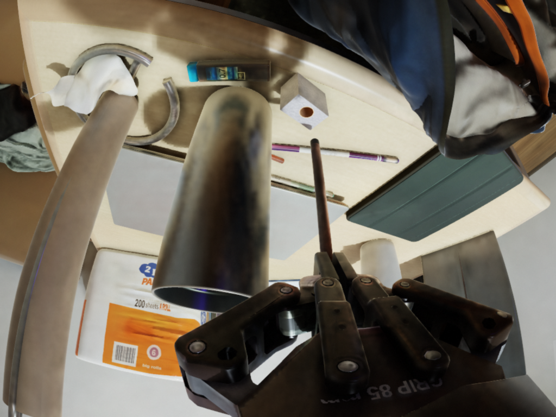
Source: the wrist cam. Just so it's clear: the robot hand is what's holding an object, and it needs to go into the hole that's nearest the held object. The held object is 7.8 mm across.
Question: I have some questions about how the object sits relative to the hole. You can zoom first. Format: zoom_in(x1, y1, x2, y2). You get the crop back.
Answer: zoom_in(280, 100, 380, 200)
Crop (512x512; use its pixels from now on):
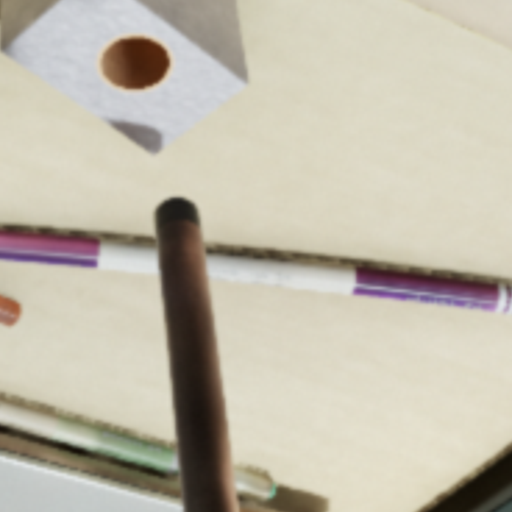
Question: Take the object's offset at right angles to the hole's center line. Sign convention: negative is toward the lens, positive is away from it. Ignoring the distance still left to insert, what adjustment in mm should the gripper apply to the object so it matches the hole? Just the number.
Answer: -18
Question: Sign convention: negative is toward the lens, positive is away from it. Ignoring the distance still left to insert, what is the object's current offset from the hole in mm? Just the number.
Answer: 18
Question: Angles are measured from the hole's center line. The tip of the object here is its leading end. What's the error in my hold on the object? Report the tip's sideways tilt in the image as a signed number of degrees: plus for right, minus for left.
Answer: -1.5°
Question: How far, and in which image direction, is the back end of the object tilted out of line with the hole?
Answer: 1.5° to the right
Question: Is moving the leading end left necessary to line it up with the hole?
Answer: yes
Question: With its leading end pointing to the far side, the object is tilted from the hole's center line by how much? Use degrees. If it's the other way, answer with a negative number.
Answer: 4.2
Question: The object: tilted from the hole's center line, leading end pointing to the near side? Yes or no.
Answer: no
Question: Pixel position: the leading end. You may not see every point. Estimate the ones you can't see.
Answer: [175, 211]
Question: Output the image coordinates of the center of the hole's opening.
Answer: [135, 63]
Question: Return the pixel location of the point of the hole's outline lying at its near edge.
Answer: [132, 36]
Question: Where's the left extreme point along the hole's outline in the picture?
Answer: [100, 66]
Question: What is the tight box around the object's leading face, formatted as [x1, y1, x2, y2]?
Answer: [153, 194, 198, 228]
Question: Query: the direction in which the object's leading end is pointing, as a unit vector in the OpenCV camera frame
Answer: [0.01, -0.81, 0.59]
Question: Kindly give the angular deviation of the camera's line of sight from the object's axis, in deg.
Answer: 40.8
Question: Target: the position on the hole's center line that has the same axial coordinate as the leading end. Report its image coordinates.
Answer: [140, 133]
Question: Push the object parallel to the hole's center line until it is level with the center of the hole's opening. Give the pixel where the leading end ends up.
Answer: [169, 140]
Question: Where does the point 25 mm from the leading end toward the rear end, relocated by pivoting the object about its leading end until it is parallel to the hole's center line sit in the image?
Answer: [184, 322]
